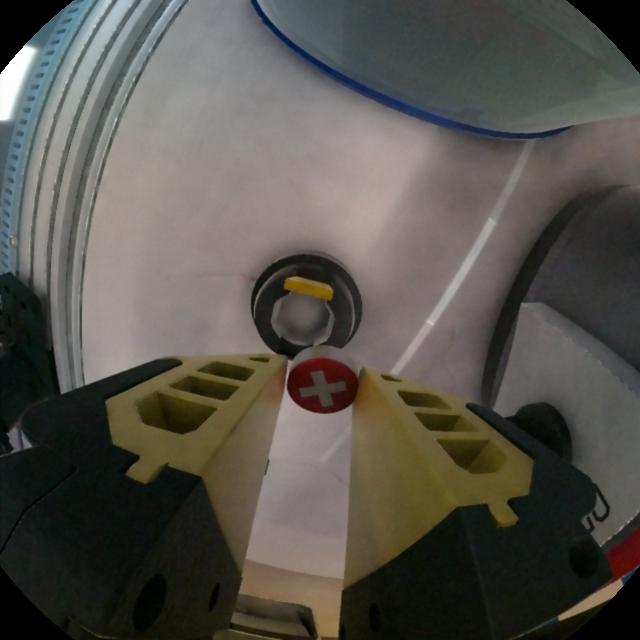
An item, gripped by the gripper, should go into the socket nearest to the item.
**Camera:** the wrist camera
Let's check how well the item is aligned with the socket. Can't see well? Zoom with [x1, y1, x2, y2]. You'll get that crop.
[200, 250, 390, 440]
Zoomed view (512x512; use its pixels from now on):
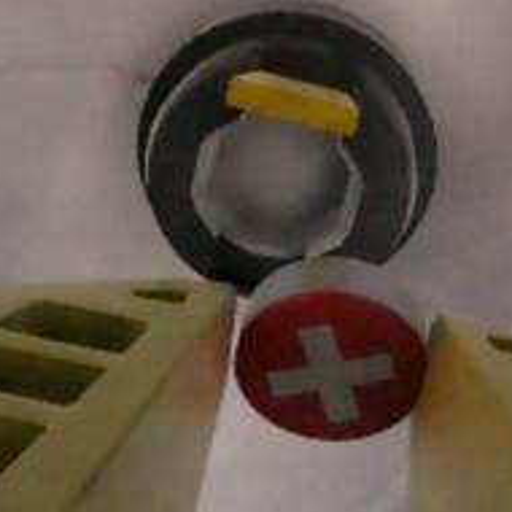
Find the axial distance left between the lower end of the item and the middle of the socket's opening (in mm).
31.0 mm
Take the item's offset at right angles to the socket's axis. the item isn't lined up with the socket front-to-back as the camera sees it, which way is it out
back, away from the camera
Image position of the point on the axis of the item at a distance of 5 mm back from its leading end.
[331, 359]
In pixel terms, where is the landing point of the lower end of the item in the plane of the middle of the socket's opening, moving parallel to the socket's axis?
[343, 220]
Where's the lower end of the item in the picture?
[334, 332]
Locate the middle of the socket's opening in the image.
[273, 202]
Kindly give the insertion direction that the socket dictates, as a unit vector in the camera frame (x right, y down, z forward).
[0.06, -0.40, 0.92]
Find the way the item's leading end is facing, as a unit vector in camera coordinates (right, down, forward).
[0.07, -0.45, 0.89]
